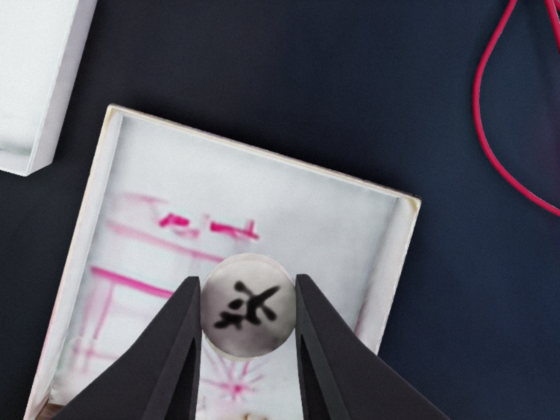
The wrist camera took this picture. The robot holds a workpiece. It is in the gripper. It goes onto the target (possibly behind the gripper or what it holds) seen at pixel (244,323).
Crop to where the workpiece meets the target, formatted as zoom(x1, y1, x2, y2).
zoom(130, 160, 360, 390)
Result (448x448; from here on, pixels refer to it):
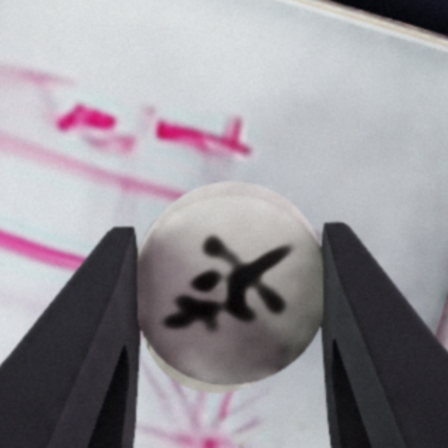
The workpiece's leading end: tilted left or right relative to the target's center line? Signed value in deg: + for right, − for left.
6
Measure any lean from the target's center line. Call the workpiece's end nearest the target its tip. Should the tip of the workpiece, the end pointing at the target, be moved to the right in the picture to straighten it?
No
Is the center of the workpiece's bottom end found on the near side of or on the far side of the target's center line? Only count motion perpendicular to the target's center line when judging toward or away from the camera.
near side
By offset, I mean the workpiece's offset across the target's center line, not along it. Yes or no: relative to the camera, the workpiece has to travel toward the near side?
No
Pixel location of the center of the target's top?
[222, 317]
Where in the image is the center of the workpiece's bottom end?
[231, 269]
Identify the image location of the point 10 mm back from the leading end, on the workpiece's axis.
[231, 290]
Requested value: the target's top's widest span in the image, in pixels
162
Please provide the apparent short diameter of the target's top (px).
150
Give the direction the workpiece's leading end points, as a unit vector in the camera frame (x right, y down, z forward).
[-0.07, -0.07, 1.00]
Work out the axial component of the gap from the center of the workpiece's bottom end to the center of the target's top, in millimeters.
15.2
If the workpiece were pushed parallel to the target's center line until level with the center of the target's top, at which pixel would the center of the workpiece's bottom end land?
[221, 243]
